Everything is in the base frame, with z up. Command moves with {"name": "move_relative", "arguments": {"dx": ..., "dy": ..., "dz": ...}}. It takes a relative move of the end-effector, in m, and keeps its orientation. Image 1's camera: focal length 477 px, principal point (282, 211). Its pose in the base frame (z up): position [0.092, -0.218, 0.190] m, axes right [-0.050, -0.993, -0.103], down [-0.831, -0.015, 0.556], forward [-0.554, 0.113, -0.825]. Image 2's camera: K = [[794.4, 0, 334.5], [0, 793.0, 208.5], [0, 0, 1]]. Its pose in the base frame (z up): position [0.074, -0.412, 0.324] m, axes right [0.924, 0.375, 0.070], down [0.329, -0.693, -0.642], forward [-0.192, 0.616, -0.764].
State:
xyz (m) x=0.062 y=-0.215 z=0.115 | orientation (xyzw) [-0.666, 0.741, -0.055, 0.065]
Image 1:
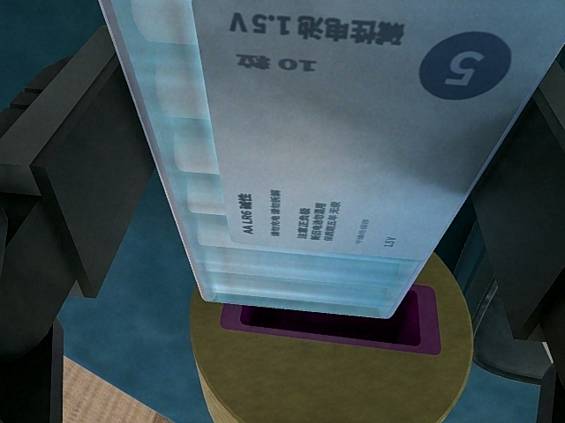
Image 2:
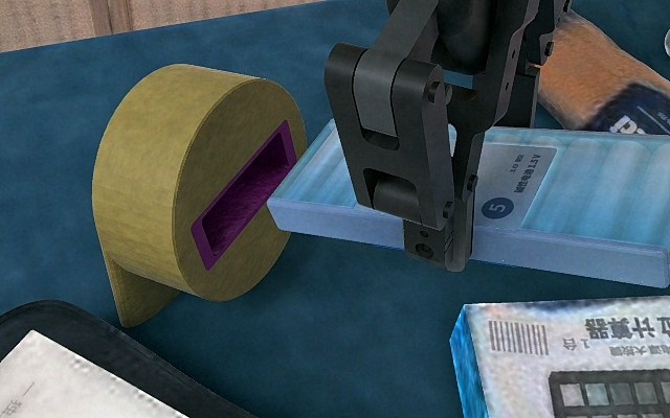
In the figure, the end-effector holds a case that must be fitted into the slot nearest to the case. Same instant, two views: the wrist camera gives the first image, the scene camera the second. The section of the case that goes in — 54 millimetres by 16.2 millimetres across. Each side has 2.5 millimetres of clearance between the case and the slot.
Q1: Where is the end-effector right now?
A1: x=0.062 y=-0.215 z=0.115

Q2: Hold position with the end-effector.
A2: {"name": "move_relative", "arguments": {"dx": 0.000, "dy": 0.000, "dz": 0.000}}

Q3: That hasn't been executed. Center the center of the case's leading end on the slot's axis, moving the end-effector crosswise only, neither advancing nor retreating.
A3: {"name": "move_relative", "arguments": {"dx": 0.001, "dy": -0.012, "dz": -0.007}}
